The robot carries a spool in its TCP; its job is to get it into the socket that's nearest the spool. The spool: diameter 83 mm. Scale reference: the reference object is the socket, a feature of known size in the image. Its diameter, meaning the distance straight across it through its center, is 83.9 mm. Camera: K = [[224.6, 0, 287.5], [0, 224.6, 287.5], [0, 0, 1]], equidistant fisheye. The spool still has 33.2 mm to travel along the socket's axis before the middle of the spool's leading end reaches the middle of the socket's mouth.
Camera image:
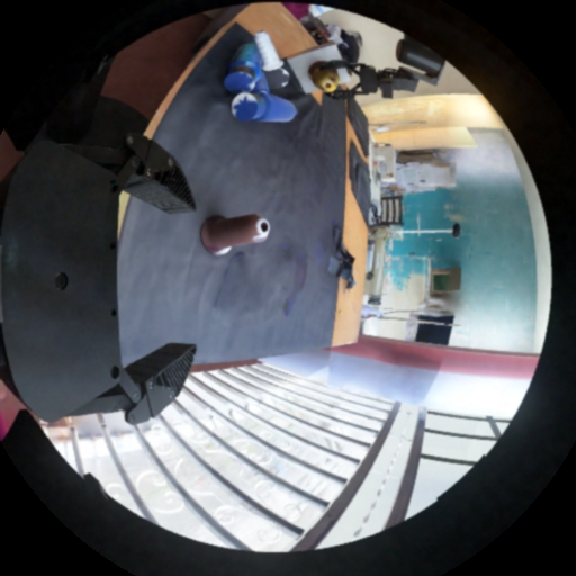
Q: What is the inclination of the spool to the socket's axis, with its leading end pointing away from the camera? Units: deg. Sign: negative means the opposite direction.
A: 5
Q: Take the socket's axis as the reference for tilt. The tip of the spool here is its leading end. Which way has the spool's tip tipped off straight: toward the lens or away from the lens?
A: Away from the lens, by 5°.
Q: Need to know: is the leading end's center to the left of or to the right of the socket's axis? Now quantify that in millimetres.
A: Unclear from this view: somewhere between 3.0 mm left and 12.0 mm right. A closer look or another angle would help.
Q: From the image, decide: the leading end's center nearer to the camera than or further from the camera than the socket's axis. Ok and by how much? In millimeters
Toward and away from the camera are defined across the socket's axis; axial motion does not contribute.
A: Can't tell exactly from this view: somewhere between 7.0 mm further and 25.0 mm further. A closer look or another angle would help.
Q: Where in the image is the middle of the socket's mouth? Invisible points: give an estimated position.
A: (322, 72)
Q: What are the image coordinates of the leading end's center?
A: (325, 78)
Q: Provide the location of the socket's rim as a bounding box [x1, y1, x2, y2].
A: [309, 61, 336, 83]
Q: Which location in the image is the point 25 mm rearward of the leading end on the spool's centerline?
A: (326, 80)
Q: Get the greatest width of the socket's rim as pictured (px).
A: 27
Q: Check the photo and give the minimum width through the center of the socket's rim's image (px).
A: 22
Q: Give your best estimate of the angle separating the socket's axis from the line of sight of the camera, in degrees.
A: 18
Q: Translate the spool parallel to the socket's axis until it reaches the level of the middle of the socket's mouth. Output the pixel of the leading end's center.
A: (324, 75)
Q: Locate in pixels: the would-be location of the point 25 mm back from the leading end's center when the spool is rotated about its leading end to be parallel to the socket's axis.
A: (326, 80)
